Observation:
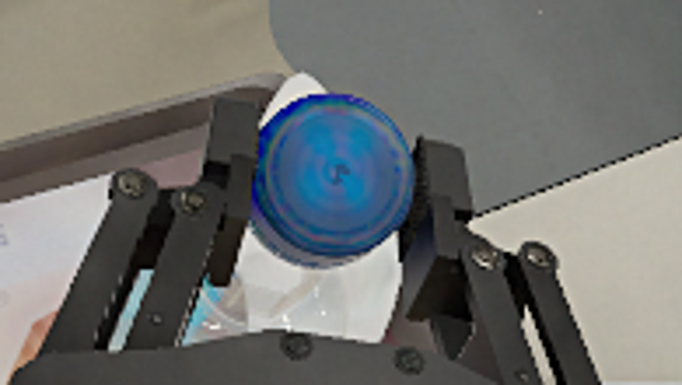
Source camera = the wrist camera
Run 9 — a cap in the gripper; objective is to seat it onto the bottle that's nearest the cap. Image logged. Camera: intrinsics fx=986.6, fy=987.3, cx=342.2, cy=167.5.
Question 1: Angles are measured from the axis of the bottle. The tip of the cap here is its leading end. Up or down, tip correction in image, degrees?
Down 15°
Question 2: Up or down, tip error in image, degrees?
Up 15°
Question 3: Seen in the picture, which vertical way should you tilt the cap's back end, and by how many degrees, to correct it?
Up, 15°
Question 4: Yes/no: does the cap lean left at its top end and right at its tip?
yes
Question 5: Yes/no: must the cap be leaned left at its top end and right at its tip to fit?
no
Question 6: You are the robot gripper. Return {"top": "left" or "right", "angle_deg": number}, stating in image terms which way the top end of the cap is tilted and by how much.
{"top": "left", "angle_deg": 5}
